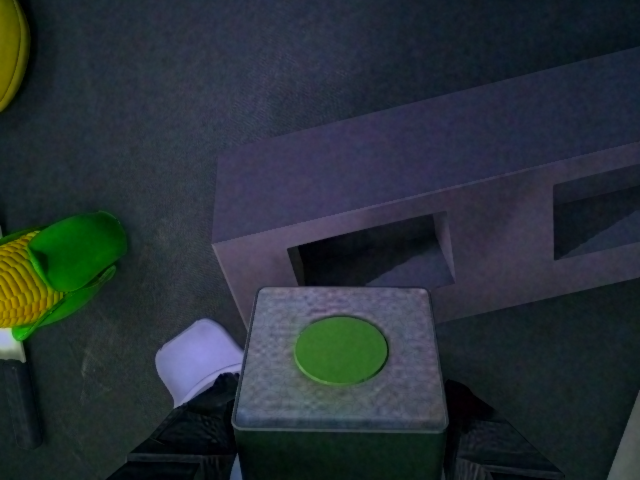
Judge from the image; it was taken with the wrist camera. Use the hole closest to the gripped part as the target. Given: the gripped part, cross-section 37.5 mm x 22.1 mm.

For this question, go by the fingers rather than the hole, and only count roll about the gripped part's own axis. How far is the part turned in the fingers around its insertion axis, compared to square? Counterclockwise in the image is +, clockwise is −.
5°
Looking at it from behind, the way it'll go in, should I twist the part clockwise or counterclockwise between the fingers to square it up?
clockwise
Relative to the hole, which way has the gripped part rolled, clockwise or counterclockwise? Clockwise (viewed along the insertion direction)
clockwise
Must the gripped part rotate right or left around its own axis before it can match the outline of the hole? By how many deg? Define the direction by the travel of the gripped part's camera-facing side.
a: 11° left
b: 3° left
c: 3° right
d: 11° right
a
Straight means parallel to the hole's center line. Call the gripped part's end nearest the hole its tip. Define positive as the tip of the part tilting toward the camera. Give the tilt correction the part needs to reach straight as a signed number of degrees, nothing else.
2
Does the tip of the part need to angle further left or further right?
Further left
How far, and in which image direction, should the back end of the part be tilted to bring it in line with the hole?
7° to the right
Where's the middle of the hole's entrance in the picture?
[374, 266]
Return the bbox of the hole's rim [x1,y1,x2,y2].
[286, 209, 456, 318]
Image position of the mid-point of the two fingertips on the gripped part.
[341, 387]
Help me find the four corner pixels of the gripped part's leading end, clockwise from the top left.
[257, 285], [429, 285], [422, 356], [264, 355]
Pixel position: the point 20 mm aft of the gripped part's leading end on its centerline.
[341, 390]
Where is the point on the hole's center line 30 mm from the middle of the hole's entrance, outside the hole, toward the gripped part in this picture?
[396, 353]
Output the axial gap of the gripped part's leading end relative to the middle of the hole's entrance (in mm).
19
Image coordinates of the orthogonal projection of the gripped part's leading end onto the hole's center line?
[387, 318]
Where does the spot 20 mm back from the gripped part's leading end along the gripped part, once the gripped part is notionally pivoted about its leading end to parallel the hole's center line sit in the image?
[354, 390]
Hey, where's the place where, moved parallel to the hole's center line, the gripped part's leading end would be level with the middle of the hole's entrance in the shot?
[333, 269]
